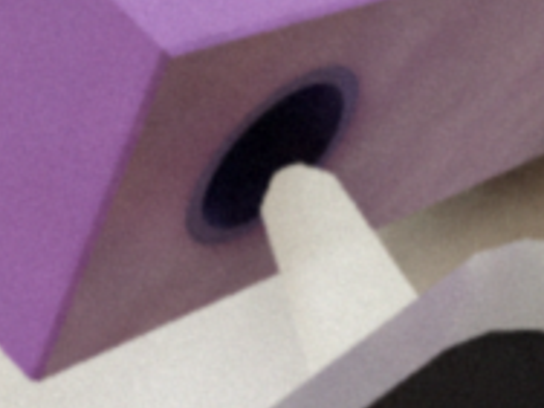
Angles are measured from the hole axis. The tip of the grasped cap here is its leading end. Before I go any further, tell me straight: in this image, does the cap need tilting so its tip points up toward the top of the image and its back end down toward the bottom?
No
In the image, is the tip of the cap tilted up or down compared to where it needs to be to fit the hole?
up
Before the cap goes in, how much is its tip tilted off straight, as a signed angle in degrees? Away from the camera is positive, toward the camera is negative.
+4°
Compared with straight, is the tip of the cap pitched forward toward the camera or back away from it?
The tip is pitched back away from the camera.
